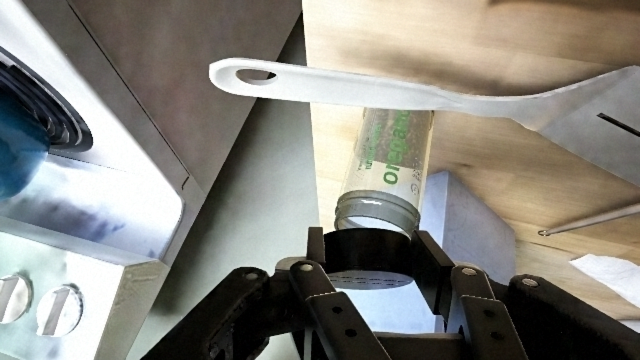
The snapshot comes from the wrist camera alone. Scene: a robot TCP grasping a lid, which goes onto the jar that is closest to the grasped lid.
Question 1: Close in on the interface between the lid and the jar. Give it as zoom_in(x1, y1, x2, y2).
zoom_in(310, 150, 470, 310)
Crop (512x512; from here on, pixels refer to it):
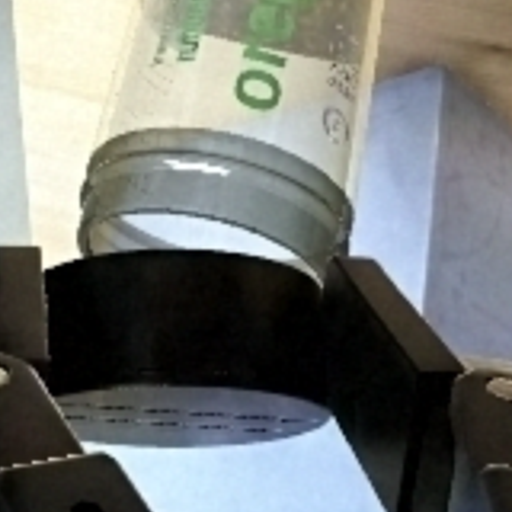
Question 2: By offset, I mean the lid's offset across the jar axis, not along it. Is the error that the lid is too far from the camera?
No
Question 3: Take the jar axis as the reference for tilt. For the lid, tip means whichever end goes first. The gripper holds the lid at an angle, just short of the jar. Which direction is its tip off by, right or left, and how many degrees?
Left, 14 degrees
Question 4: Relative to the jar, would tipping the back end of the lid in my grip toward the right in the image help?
No
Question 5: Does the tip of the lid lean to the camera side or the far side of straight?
It leans to the camera side, by 4°.
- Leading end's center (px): (167, 298)
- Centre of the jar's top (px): (200, 271)
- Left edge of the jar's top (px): (74, 241)
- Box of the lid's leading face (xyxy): [17, 247, 322, 338]
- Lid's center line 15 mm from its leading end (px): (170, 390)
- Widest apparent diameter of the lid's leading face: 304 px
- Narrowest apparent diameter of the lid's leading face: 91 px
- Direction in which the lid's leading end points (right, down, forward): [0.02, -0.88, 0.47]
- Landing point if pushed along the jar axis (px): (176, 257)
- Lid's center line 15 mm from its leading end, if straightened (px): (147, 386)
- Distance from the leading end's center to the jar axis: 5.7 mm
